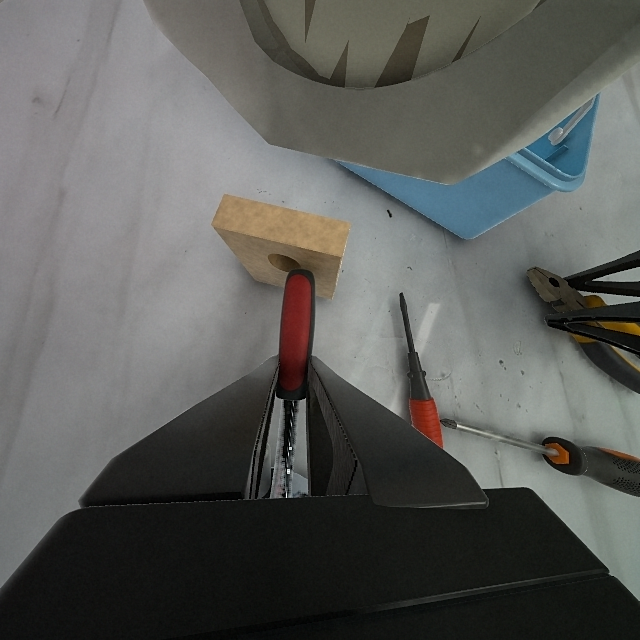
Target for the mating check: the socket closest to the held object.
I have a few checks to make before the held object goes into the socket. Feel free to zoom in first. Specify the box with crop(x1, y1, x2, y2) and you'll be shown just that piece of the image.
crop(190, 200, 380, 390)
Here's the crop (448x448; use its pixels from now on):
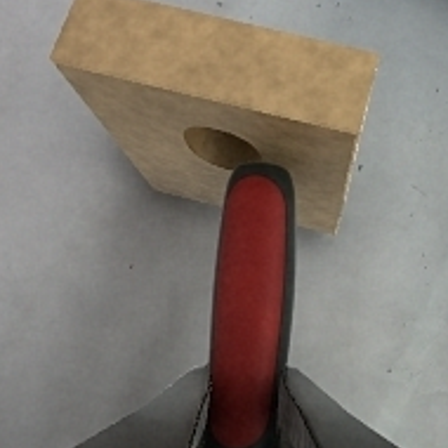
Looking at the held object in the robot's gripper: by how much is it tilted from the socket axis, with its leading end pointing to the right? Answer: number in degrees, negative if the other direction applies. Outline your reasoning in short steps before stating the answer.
Leading end at [263, 166]
50 mm back along its center line: [242, 379]
If it were straight, that would be at [201, 372]
The difference has a component of 40.9 px to the right
At about 4.57 px/mm, that's 40.9 / 4.57 = 8.9 mm
Its tail end leans asin(8.9 / 50) = 10° that way, so its leading end points to the left
Answer: -10
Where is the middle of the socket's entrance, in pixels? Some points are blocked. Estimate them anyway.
[224, 151]
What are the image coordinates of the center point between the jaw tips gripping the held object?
[244, 392]
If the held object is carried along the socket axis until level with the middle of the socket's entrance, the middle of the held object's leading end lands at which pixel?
[264, 163]
